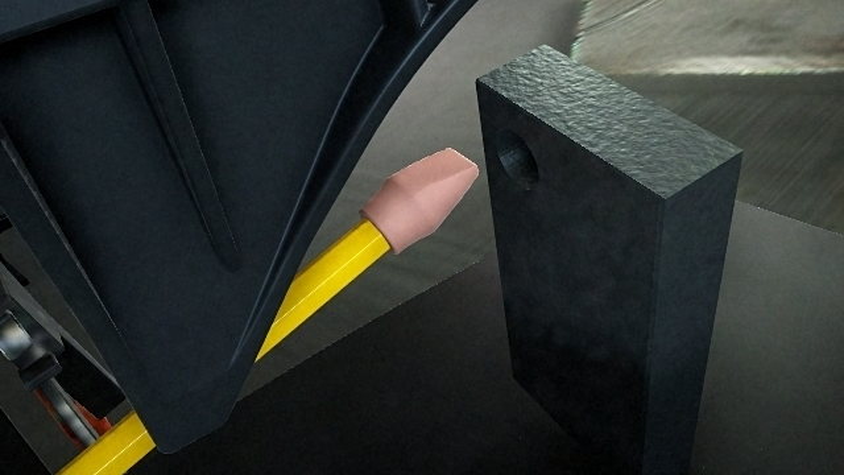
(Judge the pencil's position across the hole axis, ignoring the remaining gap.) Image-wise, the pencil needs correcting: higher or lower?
Lower
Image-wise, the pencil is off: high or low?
High
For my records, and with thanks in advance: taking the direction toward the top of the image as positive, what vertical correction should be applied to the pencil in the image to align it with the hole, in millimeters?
-5.2 mm
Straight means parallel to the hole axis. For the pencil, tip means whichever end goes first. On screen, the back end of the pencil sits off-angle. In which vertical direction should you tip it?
Up
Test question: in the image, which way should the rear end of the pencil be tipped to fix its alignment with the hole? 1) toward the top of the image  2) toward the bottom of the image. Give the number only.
1
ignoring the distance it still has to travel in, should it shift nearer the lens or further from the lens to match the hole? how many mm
further from the lens, 7.5 mm
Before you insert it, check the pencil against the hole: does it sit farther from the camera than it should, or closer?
Closer
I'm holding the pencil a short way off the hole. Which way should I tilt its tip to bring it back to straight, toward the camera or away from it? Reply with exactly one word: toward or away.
away
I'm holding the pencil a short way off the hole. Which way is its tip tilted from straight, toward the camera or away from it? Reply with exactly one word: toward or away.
toward
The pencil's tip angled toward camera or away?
toward
